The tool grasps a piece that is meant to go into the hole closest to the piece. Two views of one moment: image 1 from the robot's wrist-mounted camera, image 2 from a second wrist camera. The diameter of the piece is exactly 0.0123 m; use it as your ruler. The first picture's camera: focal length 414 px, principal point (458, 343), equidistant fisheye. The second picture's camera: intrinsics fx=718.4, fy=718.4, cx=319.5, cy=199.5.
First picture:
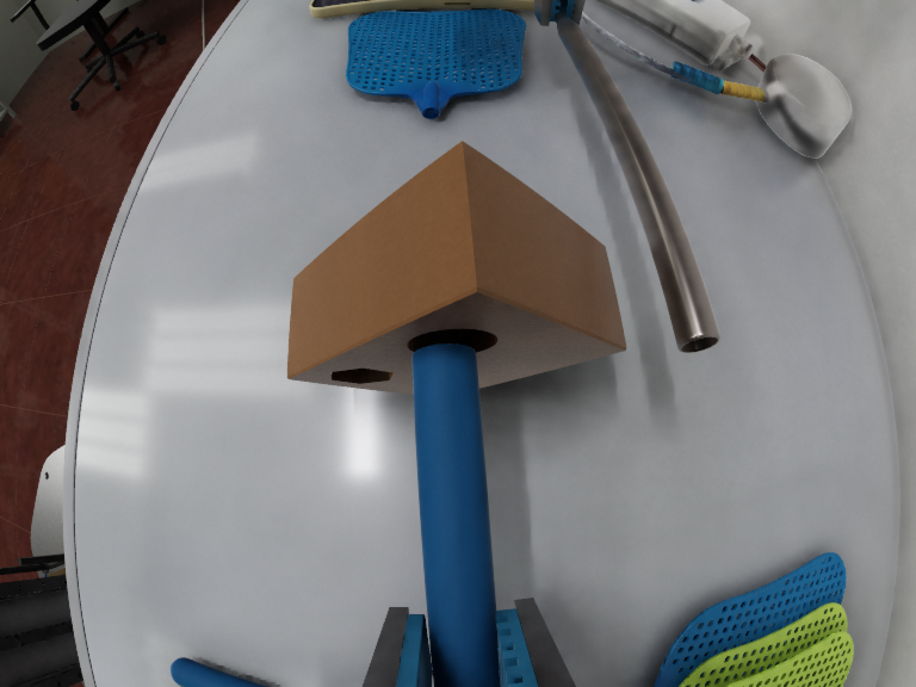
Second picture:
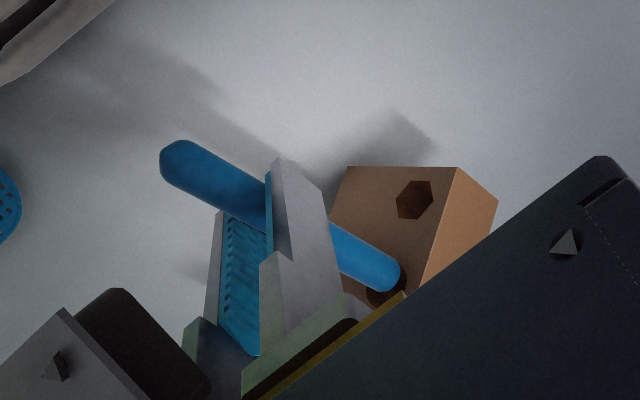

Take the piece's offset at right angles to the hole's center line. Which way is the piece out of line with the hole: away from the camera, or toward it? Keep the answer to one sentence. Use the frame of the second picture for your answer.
It is out of line away from the camera.
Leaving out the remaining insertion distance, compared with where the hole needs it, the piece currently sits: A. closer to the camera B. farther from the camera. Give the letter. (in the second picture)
B
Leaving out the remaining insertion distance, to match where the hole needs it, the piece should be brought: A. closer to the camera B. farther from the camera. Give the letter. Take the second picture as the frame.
A
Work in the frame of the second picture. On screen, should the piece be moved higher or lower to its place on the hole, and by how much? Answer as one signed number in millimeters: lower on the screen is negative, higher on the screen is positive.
-2.8 mm
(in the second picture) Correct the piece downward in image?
Yes
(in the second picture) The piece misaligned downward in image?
No
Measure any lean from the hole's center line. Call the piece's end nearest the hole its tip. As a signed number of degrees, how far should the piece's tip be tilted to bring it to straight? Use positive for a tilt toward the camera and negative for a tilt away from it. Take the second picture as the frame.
+2°
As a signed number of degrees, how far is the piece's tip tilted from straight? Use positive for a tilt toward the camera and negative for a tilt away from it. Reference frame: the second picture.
-2°
